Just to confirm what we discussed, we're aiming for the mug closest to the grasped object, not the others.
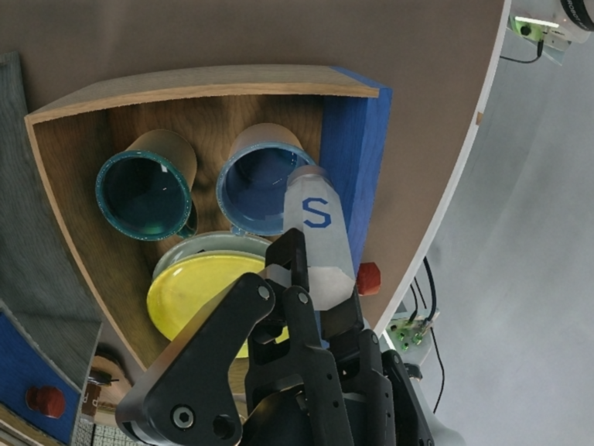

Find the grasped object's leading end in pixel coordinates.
(309, 183)
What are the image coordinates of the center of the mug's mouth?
(270, 193)
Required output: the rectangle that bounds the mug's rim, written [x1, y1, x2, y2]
[221, 147, 318, 232]
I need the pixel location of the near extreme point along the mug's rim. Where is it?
(257, 149)
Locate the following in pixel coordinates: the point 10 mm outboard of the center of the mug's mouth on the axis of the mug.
(271, 200)
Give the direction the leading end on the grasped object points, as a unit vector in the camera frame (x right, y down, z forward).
[-0.01, -0.64, 0.76]
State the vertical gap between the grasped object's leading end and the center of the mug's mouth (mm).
2.8 mm
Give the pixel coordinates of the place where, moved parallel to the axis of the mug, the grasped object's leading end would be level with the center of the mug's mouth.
(309, 181)
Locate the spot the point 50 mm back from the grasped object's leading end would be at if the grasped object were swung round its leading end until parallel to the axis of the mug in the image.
(325, 225)
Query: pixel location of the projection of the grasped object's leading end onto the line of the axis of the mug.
(270, 195)
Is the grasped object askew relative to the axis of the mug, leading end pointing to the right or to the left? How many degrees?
right, 8°
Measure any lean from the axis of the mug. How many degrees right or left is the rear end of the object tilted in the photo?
8° left.
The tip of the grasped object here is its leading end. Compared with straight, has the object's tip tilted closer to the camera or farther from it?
Closer to the camera.
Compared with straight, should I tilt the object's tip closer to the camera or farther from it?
Farther from the camera.
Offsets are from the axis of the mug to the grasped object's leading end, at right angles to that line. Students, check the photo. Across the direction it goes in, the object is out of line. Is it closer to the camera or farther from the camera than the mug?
Closer
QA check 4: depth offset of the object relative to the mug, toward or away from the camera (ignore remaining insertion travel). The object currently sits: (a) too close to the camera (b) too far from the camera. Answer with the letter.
a
